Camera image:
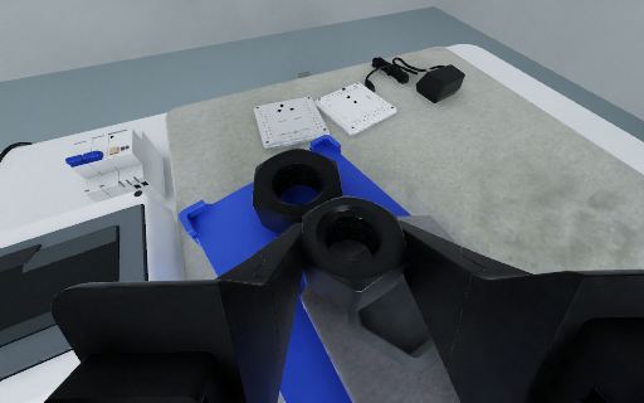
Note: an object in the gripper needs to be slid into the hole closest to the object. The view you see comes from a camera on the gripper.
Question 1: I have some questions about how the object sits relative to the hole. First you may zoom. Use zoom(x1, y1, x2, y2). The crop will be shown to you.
zoom(190, 13, 580, 403)
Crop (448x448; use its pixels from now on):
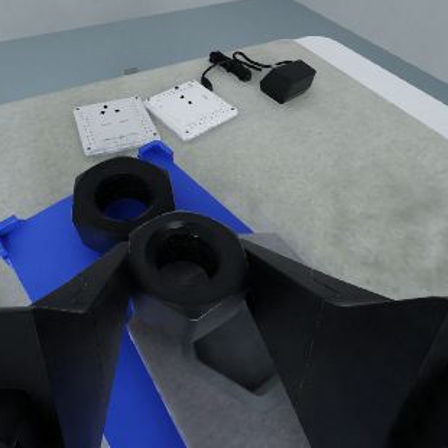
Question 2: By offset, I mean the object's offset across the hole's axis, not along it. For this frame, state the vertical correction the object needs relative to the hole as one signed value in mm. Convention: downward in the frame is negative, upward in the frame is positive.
-13.7 mm
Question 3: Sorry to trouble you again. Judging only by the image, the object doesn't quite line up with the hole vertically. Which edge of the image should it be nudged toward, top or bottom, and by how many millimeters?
Bottom, 13.7 mm
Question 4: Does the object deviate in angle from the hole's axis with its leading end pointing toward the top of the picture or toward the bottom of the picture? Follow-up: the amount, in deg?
Down, 9 degrees
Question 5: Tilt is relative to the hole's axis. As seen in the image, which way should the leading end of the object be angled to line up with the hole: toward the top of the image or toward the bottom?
top
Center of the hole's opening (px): (245, 323)
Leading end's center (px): (181, 287)
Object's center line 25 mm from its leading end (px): (186, 255)
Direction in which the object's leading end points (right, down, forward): [0.02, 0.67, 0.74]
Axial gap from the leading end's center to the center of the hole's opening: 3.6 mm
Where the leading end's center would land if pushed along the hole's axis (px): (180, 290)
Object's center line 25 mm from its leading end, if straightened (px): (188, 265)
